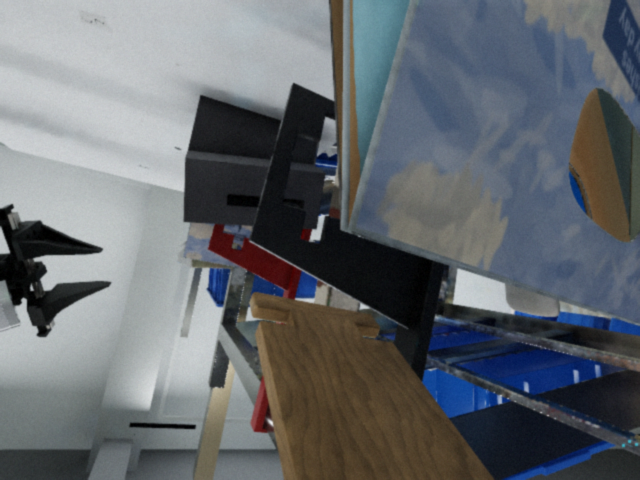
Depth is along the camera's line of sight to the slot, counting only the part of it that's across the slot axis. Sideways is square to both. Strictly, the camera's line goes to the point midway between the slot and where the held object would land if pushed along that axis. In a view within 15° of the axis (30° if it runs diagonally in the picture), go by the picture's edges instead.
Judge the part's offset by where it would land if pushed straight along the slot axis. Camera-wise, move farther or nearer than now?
Nearer

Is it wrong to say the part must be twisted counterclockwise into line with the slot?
No

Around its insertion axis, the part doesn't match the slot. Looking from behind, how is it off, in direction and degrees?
Clockwise by 12°
